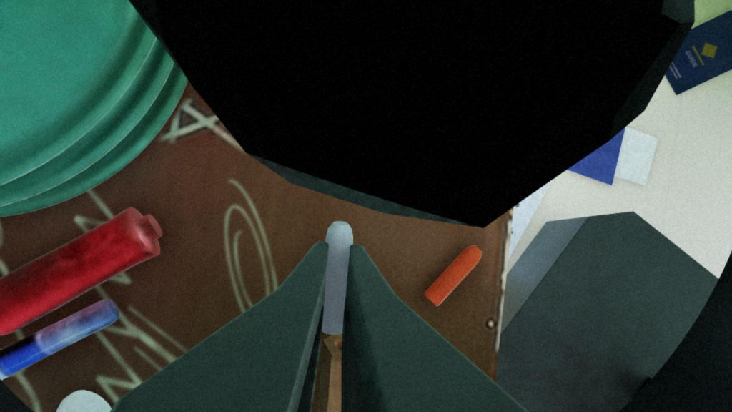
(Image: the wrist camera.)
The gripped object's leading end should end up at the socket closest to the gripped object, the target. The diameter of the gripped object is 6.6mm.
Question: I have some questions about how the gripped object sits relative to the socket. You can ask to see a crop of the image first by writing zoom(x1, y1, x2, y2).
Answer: zoom(210, 192, 430, 412)
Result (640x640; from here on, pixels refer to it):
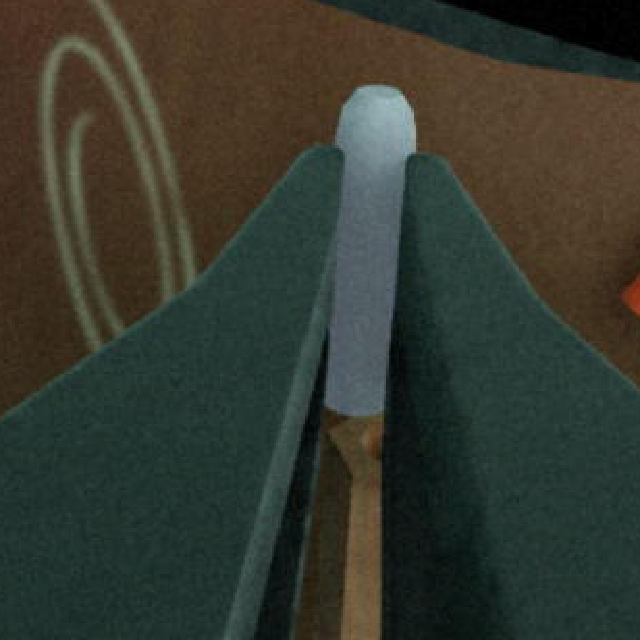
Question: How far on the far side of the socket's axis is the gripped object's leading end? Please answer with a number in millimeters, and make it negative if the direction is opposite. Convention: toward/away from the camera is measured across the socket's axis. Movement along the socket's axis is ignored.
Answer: -6.1
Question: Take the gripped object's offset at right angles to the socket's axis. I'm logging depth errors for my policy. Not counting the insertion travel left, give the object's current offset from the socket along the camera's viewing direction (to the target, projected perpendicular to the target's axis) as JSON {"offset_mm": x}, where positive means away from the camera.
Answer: {"offset_mm": -6.1}
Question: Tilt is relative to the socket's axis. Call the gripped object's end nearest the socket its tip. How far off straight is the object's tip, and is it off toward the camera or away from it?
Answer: 7°, toward the camera
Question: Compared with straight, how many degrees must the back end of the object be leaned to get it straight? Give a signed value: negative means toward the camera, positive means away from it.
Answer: -7°
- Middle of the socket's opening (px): (402, 442)
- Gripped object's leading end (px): (355, 400)
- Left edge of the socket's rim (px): (361, 439)
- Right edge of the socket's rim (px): (443, 445)
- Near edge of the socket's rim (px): (400, 467)
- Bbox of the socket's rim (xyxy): [361, 418, 443, 467]
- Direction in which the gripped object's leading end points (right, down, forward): [-0.08, 0.97, 0.24]
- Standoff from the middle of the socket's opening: 8.3 mm
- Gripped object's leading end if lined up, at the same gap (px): (409, 365)
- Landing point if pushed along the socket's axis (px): (349, 480)
